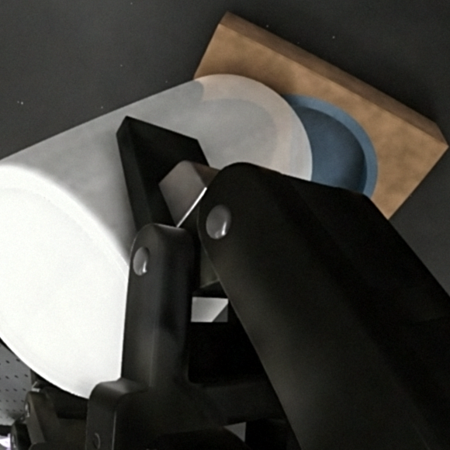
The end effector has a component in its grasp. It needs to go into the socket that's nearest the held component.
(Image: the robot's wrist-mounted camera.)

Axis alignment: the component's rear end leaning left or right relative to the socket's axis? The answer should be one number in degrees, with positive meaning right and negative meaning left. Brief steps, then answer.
Leading end at (226, 160)
50 mm back along its center line: (180, 195)
If it were straight, that would be at (205, 228)
The difference has a component of 29.4 px left
At about 2.55 px/mm, that's 29.4 / 2.55 = 11.5 mm
Its rear end leans asin(11.5 / 50) = 13° that way, so its leading end points right
So: -13
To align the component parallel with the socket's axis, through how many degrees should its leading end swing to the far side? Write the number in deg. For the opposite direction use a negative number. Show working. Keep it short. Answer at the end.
Leading end at (226, 160)
50 mm back along its center line: (180, 195)
If it were straight, that would be at (205, 228)
The difference has a component of 22.8 px to the near side
At about 1.9 px/mm, that's 22.8 / 1.9 = 12.0 mm
Its rear end leans asin(12.0 / 50) = 14° that way, so its leading end points to the far side
So: -14
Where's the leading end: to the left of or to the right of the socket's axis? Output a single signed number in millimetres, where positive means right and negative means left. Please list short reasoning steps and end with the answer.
Leading end at (226, 160), socket at (286, 178)
Gap along the axis ≈ 14.8 mm
Pushed straight in, it lands at (231, 145)
Its miss has a component of 60.3 px left
Scale that way ≈ 1.9 px/mm
Offset = 60.3 / 1.9 = 31.7 mm
So: -31.7
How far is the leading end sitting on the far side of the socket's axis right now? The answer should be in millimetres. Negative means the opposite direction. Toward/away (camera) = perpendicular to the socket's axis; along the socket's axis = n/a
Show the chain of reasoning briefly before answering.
Leading end at (226, 160), socket at (286, 178)
Gap along the axis ≈ 14.8 mm
Pushed straight in, it lands at (231, 145)
Its miss has a component of 24.1 px to the near side
Scale that way ≈ 1.58 px/mm
Offset = 24.1 / 1.58 = 15.3 mm
So: -15.3
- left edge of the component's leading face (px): (152, 140)
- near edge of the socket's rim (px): (301, 106)
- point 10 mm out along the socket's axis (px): (285, 189)
